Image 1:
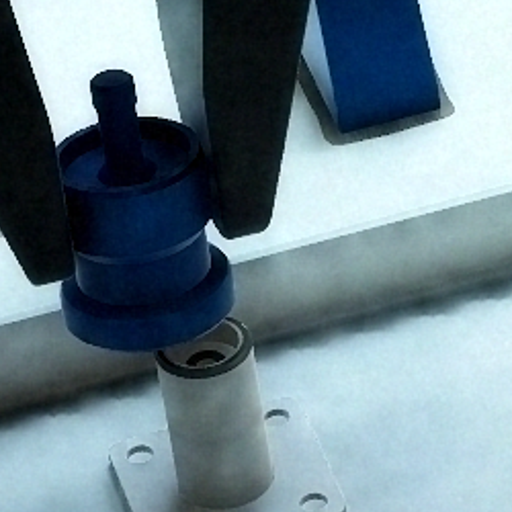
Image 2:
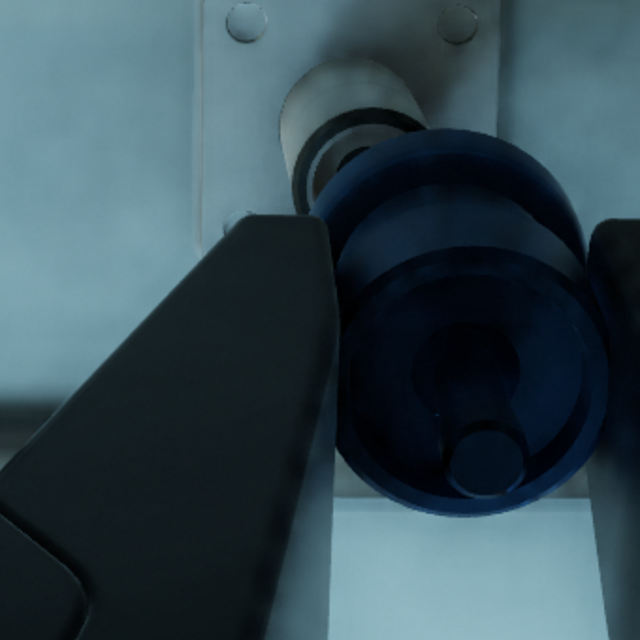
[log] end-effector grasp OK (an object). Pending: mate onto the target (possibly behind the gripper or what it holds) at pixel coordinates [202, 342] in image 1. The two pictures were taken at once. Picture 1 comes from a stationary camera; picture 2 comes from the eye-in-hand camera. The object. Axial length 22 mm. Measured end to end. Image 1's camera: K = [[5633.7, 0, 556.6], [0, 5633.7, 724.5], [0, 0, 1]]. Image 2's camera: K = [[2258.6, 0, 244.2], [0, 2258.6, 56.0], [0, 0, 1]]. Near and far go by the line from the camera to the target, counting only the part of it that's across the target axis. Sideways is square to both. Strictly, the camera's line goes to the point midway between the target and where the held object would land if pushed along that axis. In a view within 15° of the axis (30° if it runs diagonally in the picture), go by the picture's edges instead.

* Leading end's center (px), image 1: (150, 309)
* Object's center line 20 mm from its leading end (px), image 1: (115, 103)
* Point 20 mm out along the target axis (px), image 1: (169, 152)
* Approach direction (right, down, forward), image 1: [0.09, 0.74, 0.67]
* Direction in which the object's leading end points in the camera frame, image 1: [0.11, 0.81, 0.57]
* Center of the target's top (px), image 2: (372, 187)
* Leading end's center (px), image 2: (440, 259)
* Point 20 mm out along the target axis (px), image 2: (412, 296)
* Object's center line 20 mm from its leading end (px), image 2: (480, 437)
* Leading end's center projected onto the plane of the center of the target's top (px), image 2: (435, 248)
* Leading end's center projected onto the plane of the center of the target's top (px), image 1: (154, 330)
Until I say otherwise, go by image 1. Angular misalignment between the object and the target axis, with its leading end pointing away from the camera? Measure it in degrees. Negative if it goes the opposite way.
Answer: -7.1
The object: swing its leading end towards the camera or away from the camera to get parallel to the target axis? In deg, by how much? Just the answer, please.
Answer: Away, 7.1°
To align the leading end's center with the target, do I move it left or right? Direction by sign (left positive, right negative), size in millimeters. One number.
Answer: -3.8
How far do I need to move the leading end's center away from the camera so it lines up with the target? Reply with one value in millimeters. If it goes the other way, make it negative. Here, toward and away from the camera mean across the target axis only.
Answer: -2.7
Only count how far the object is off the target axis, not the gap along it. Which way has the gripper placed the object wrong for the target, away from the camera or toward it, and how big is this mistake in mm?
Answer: Away from the camera, 2.7 mm.
